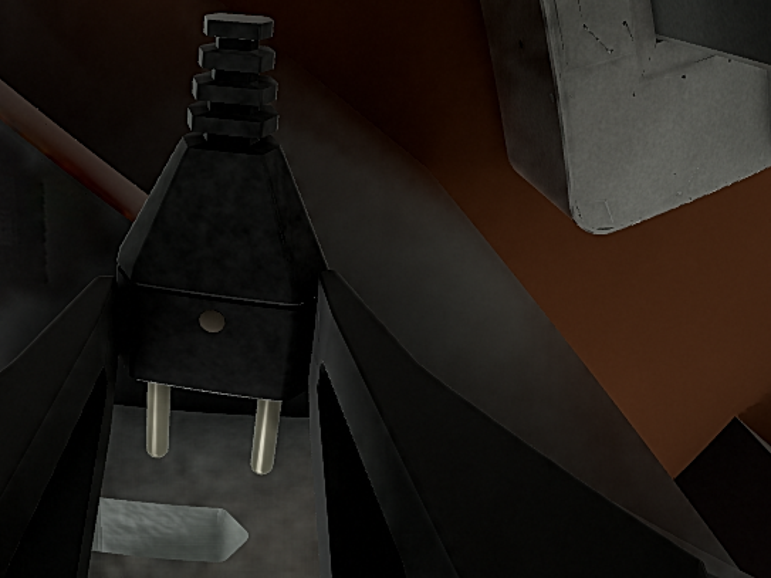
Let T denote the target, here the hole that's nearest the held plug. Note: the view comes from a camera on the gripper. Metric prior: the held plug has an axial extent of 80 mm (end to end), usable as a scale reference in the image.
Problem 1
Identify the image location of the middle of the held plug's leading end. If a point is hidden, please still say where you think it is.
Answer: (208, 464)
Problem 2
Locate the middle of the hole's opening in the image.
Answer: (156, 529)
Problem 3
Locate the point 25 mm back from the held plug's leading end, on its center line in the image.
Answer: (216, 353)
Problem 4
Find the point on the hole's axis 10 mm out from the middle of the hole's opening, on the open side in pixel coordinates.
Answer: (157, 495)
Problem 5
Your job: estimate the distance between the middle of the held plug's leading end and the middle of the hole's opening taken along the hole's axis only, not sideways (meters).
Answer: 0.0172
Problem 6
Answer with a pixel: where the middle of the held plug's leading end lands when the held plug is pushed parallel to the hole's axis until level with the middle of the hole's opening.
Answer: (202, 526)
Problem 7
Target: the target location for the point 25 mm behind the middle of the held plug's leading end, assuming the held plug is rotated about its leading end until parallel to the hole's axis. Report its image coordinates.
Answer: (218, 353)
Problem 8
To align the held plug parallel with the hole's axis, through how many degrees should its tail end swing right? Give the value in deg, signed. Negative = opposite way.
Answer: 0.8
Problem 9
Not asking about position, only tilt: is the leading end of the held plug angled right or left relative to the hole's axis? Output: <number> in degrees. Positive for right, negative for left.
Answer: 0.8
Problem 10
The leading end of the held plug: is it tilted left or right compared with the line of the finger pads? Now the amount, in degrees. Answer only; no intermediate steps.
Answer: 1.3° left
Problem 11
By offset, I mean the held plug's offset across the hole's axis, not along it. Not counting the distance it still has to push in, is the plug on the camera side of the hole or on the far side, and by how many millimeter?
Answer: On the far side, 2.0 mm.
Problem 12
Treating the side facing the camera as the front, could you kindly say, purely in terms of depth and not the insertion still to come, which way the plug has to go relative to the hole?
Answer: Toward the front
